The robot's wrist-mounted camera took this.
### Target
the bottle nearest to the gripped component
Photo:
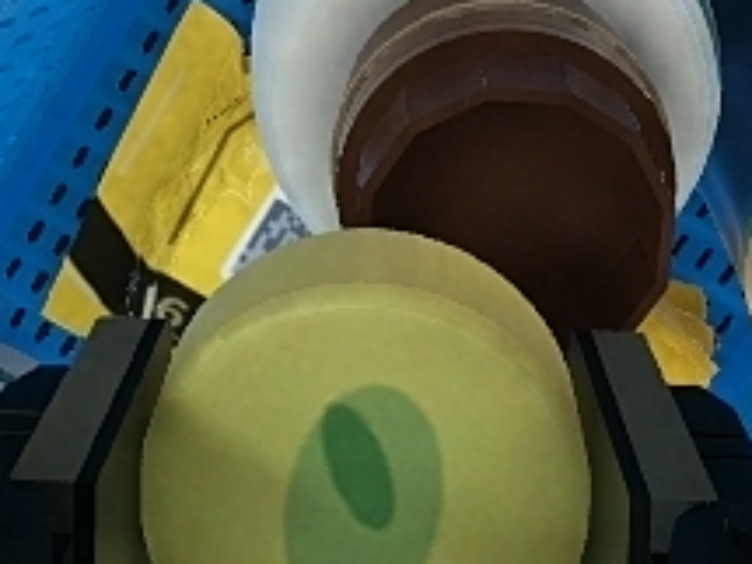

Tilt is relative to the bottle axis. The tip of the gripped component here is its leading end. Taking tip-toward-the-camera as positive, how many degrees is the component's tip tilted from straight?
-4 degrees
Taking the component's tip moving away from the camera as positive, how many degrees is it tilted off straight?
4°
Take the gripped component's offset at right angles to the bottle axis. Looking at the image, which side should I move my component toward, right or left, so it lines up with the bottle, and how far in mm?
Right, 16.2 mm
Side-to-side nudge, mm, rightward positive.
16.2 mm
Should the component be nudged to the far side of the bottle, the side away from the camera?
No
